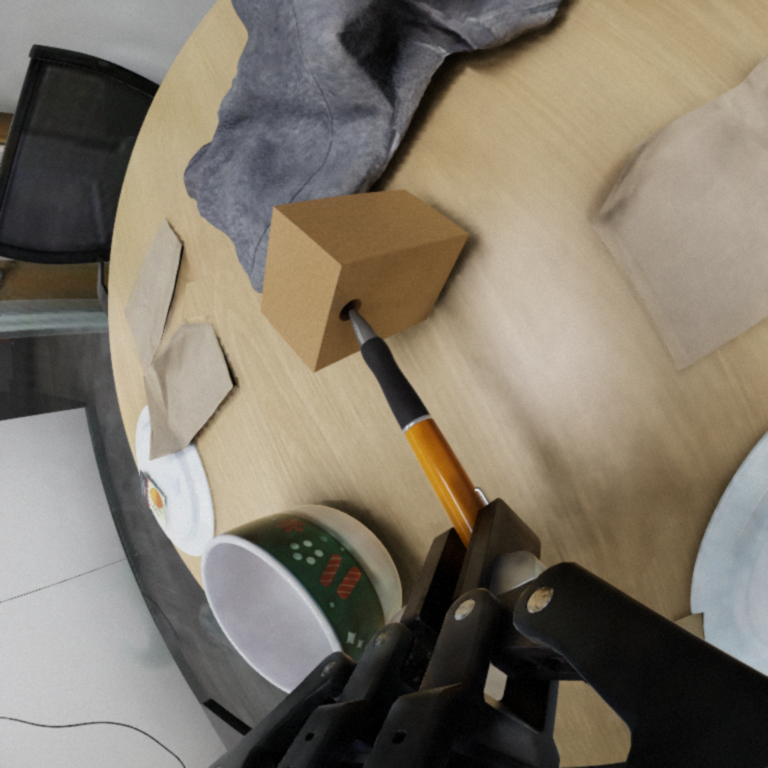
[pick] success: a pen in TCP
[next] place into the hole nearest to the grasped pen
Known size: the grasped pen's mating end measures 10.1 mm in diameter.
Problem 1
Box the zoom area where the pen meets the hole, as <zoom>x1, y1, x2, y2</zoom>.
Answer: <zoom>320, 260, 460, 400</zoom>
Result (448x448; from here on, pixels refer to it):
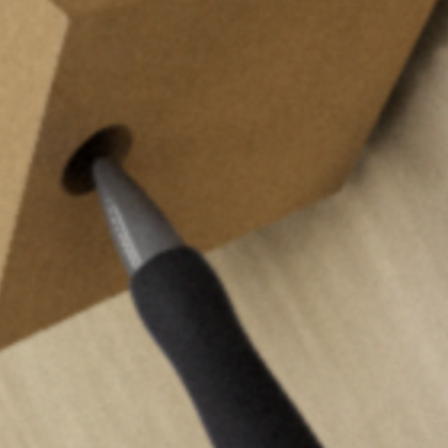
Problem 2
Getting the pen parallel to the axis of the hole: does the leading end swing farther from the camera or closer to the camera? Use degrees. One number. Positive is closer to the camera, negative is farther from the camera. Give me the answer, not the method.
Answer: 7
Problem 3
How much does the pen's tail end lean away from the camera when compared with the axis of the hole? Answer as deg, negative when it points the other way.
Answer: -7
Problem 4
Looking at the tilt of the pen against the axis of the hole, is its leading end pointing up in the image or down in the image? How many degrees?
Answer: Up, 13°
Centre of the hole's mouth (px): (97, 160)
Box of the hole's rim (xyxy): [61, 124, 132, 196]
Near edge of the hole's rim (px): (80, 144)
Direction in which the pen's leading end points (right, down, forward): [-0.45, -0.80, 0.40]
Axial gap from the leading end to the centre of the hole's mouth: 0 mm
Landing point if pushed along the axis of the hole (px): (98, 160)
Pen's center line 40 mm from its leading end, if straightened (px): (329, 388)
